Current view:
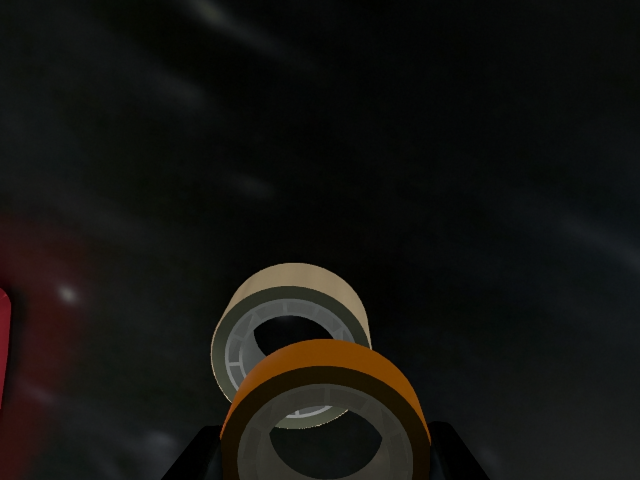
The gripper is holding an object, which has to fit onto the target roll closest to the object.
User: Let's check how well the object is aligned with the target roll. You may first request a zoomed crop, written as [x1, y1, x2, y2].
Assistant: [150, 110, 520, 480]
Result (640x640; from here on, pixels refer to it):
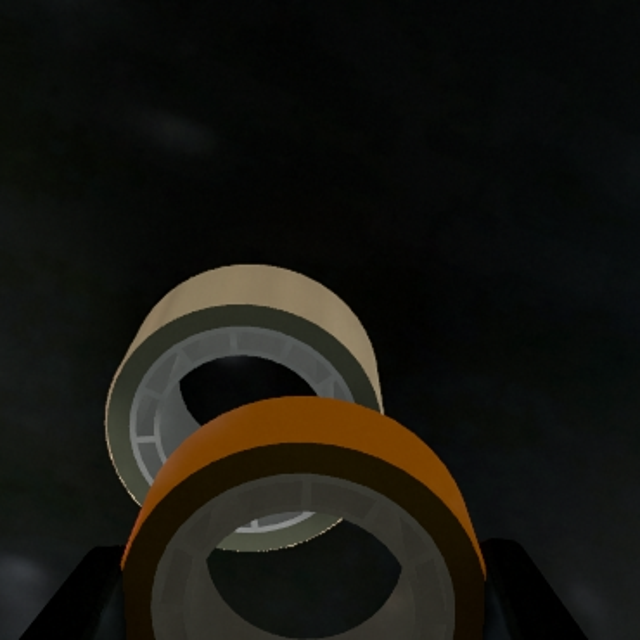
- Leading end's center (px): [304, 551]
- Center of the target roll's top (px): [244, 433]
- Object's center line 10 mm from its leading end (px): [302, 601]
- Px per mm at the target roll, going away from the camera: 6.0
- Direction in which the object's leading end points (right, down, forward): [0.03, -0.19, 0.98]
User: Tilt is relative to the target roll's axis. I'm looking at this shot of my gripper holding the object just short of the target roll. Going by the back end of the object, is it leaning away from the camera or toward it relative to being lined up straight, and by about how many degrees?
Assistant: Toward the camera, 5°
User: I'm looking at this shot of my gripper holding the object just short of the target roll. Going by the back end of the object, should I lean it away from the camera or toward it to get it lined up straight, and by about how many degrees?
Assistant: Away from the camera, 5°
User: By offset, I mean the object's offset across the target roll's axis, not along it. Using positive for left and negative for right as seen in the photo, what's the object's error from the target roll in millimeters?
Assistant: -10 mm
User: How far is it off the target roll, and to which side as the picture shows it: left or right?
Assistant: 10 mm to the right
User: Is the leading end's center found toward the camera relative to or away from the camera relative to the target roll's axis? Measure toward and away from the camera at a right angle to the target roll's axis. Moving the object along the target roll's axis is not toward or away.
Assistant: Away
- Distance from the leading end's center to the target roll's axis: 11 mm
